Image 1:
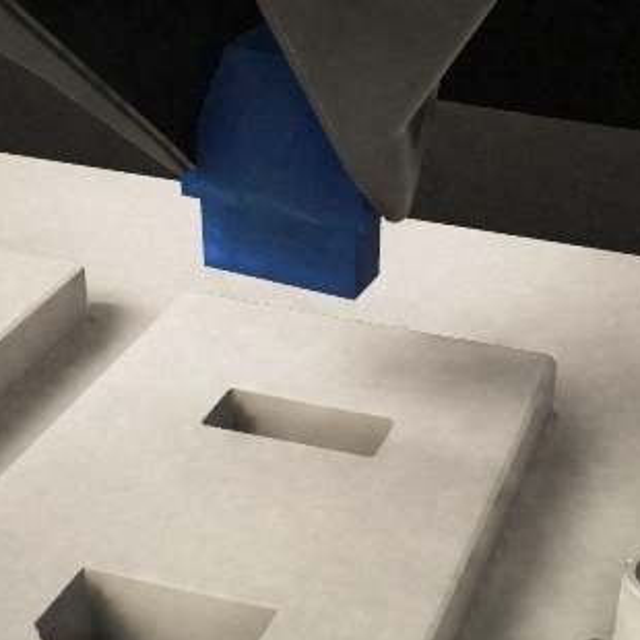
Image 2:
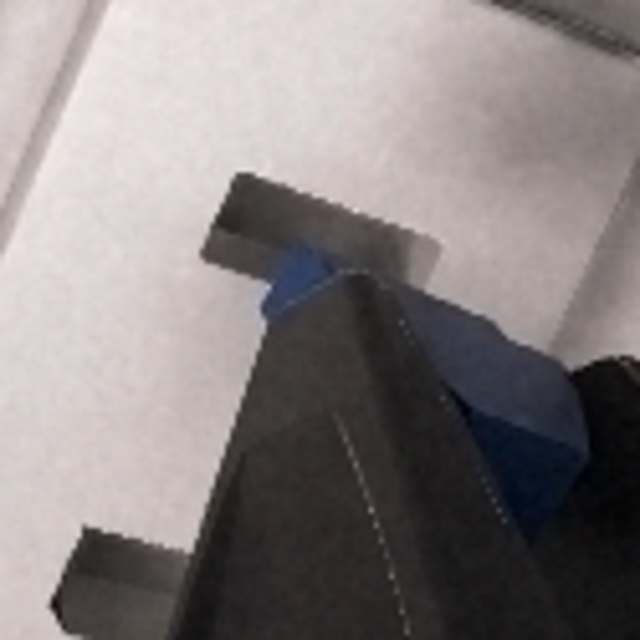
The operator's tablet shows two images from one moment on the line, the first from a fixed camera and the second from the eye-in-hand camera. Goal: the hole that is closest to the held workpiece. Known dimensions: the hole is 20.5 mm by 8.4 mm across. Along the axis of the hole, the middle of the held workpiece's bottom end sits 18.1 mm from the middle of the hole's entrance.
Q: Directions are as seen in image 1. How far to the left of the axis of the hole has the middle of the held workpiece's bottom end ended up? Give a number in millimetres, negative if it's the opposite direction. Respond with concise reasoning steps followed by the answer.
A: Leading end at (291, 270), hole at (299, 420)
Gap along the axis ≈ 18.1 mm
Pushed straight in, it lands at (293, 413)
Its miss has a component of 5.7 px to the left
Scale that way ≈ 8.87 px/mm
Offset = 5.7 / 8.87 = 0.6 mm
Answer: 0.6
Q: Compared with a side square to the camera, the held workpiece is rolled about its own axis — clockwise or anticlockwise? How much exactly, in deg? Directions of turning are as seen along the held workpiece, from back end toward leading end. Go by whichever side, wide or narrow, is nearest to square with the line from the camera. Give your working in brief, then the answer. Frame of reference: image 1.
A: Across its leading end, its midline runs from (217, 253) to (367, 287)
Square to the camera, that would run from (208, 270) to (374, 270)
So it's rolled about 26° clockwise
Answer: clockwise, 26°
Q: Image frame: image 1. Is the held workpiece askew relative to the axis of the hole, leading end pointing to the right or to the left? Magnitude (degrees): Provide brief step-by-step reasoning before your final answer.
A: Leading end at (291, 270)
20 mm back along its center line: (289, 93)
If it were straight, that would be at (289, 90)
The difference has a component of 0.2 px to the right
At about 10.1 px/mm, that's 0.2 / 10.1 = 0.0 mm
Its back end leans asin(0.0 / 20) = 0° that way
Answer: 0°
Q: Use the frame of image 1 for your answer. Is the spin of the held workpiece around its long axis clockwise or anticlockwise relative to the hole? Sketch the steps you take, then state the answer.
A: Across its leading end, its midline runs from (217, 253) to (367, 287)
Matched to the hole, that would run from (214, 256) to (370, 284)
So it's rolled about 5° clockwise
Answer: clockwise
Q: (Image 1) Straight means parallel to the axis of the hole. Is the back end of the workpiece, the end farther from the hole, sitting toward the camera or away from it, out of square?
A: Toward the camera
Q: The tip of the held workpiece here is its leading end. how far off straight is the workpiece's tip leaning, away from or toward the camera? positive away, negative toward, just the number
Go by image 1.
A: +2°
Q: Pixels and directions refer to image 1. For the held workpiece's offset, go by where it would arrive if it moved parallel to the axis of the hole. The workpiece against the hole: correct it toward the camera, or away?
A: toward the camera
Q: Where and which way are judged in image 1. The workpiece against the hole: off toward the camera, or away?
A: away
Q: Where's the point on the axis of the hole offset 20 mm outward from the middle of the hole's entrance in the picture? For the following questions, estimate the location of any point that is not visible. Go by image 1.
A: (297, 260)
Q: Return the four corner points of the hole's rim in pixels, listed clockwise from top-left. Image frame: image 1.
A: (229, 386), (397, 418), (374, 457), (200, 423)
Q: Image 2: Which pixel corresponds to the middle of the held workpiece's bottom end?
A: (378, 315)
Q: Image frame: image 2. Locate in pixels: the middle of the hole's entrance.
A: (325, 251)
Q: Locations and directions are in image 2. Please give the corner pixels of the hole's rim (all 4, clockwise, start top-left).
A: (236, 169), (448, 242), (409, 326), (198, 258)
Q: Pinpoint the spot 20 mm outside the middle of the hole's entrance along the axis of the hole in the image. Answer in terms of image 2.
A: (392, 343)
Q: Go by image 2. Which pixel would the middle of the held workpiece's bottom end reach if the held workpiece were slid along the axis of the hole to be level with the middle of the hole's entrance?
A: (319, 234)
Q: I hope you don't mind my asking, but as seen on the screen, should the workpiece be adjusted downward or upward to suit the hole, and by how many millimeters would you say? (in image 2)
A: Downward, 1.6 mm
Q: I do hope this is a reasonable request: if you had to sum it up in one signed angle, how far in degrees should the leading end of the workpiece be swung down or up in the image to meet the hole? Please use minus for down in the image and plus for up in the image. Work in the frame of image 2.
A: -2°
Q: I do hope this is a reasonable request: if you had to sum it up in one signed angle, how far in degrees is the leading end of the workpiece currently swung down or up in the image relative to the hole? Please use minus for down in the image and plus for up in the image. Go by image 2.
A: +2°
